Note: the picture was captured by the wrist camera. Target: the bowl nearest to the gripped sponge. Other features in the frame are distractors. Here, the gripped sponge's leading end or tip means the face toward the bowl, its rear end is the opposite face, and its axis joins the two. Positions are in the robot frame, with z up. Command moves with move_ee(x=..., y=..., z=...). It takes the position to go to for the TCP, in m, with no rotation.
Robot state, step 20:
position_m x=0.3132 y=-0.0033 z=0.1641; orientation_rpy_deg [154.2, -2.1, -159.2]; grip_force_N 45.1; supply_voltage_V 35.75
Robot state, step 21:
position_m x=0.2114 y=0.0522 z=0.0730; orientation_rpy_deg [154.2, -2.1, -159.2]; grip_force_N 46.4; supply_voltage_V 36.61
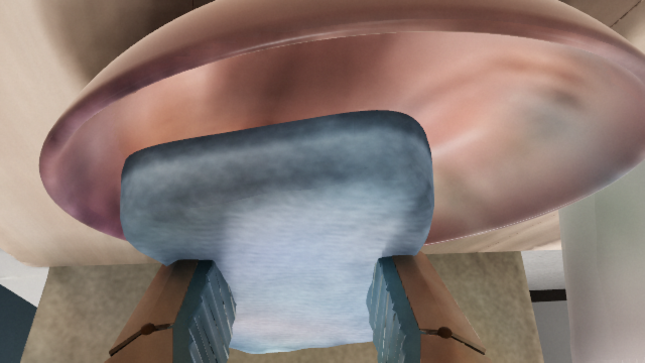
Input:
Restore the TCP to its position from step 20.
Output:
move_ee(x=0.3132, y=-0.0033, z=0.1641)

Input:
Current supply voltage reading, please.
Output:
36.61 V

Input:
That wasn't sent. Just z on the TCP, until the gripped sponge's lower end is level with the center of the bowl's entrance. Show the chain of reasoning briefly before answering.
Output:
Now at x=0.2114 y=0.0522 z=0.0730
Move by x=0.0000 y=0.0000 z=-0.0189
x: 0.2114 + 0.0000 = 0.2114
y: 0.0522 + 0.0000 = 0.0522
z: 0.0730 - 0.0189 = 0.0541
Final answer: move_ee(x=0.2114, y=0.0522, z=0.0541)
